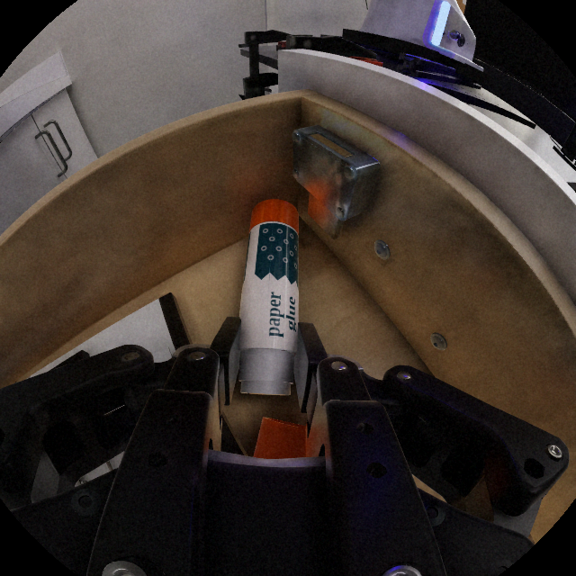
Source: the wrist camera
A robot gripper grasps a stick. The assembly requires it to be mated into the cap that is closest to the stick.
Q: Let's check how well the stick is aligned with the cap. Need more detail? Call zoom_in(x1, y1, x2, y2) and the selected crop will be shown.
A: zoom_in(140, 190, 440, 490)
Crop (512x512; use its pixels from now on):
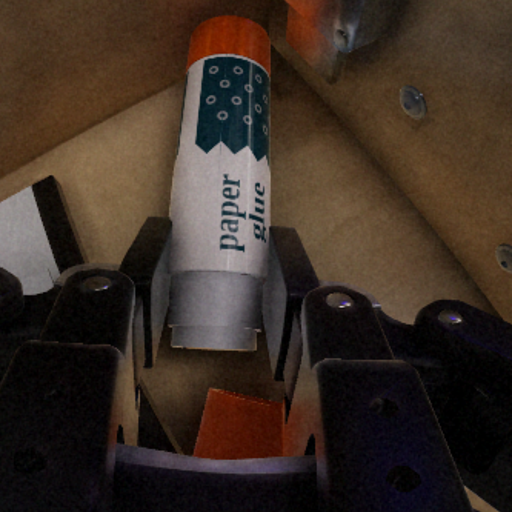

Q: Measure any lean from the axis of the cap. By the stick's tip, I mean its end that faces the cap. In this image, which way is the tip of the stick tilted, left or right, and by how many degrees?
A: Right, 13 degrees

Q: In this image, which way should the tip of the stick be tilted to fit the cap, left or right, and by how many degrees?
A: Left, 13 degrees
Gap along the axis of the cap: 10 mm
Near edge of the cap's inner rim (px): [269, 405]

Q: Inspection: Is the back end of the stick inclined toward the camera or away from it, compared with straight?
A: The back end is inclined 3° toward the camera.

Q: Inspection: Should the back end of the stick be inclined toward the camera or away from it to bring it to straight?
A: The back end should be inclined 3° away from the camera.
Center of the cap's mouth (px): [266, 401]

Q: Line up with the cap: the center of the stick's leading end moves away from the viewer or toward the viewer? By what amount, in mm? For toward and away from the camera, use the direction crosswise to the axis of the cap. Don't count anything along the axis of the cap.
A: Can't tell exactly from this view: somewhere between 7 mm toward and 12 mm away. A closer look or another angle would help.
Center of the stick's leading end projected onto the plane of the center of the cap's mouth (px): [203, 386]
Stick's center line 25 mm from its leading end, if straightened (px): [239, 255]
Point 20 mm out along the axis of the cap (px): [284, 323]
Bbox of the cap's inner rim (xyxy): [216, 389, 315, 412]
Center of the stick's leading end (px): [213, 349]
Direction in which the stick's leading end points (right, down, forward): [-0.02, 0.90, -0.44]
